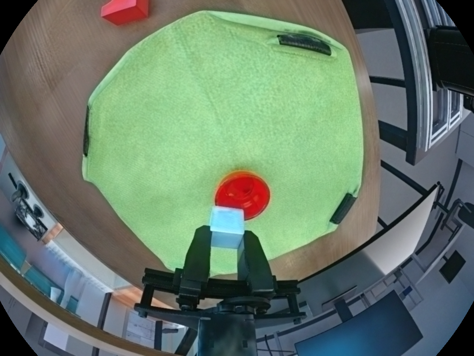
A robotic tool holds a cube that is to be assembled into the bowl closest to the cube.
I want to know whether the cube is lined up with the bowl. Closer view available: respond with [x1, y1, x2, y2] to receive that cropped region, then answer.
[150, 110, 310, 270]
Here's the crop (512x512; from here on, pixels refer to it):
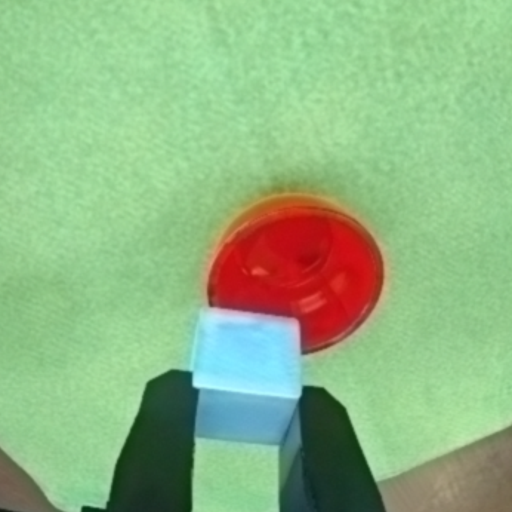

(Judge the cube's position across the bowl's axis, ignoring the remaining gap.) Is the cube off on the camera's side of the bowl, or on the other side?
the other side

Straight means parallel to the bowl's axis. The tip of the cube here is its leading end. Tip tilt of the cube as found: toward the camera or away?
As found, the tip is tilted 10° toward the camera.

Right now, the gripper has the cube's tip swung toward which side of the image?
Right

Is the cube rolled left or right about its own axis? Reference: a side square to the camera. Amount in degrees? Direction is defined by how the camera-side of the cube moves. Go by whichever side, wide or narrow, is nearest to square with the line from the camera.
Right, 8 degrees

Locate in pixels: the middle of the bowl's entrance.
(298, 288)

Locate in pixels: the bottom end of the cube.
(242, 340)

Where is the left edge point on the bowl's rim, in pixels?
(218, 306)

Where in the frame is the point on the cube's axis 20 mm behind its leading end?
(240, 406)

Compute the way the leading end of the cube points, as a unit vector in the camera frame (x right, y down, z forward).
[-0.01, -0.64, 0.77]

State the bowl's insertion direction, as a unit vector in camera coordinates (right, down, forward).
[-0.15, -0.47, 0.87]

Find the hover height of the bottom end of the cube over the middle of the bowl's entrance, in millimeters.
8.6 mm

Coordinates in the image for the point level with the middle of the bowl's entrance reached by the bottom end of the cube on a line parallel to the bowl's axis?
(239, 319)

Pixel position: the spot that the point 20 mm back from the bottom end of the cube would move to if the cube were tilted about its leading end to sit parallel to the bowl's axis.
(251, 395)

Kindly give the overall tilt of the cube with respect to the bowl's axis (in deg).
14 degrees
